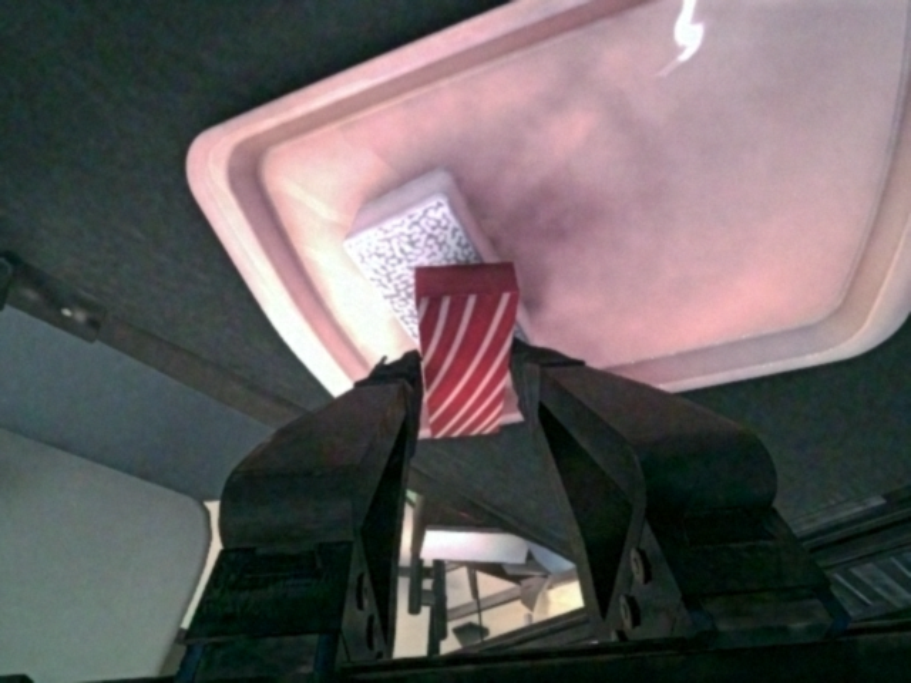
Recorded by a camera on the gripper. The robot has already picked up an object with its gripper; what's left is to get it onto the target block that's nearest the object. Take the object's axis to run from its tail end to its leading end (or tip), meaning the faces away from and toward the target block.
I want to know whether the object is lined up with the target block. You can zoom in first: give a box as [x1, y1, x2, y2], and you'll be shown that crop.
[280, 80, 660, 460]
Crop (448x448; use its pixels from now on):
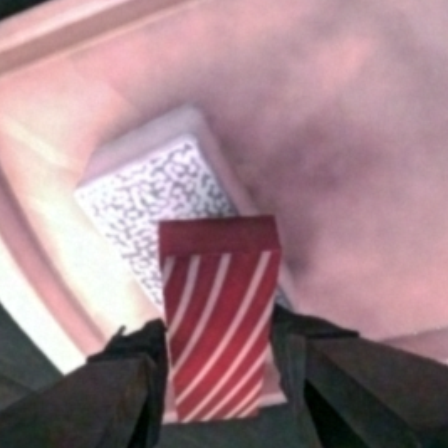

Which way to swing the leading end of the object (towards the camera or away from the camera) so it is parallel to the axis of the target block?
away

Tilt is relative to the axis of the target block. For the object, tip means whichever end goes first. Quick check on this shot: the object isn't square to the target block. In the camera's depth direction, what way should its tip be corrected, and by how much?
Away from the camera, 12.3°

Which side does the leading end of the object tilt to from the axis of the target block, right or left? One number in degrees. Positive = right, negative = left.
-6.0

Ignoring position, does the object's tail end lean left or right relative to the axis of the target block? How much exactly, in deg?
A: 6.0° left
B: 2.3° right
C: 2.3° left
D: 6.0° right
D

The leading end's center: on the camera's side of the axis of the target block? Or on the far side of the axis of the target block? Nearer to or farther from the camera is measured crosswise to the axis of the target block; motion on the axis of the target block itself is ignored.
far side

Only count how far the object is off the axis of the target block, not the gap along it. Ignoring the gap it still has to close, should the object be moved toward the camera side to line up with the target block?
Yes

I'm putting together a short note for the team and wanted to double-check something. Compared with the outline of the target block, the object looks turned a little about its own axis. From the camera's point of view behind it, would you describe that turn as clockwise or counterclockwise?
Clockwise

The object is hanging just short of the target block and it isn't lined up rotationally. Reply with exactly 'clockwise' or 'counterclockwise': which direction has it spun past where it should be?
clockwise

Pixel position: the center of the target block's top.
(196, 270)

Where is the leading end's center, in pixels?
(215, 318)

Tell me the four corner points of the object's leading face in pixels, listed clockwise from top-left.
(158, 216), (273, 210), (253, 384), (177, 388)

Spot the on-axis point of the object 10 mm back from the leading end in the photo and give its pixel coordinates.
(218, 350)

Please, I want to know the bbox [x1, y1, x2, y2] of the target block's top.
[65, 132, 305, 367]

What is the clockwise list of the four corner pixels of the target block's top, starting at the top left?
(65, 195), (192, 132), (305, 332), (199, 367)

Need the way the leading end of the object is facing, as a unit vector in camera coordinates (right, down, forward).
[-0.06, -0.81, 0.59]

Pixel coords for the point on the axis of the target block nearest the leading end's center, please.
(193, 305)

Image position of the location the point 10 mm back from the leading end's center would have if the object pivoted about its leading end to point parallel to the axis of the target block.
(214, 345)

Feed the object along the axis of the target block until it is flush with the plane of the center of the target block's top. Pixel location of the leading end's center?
(216, 283)
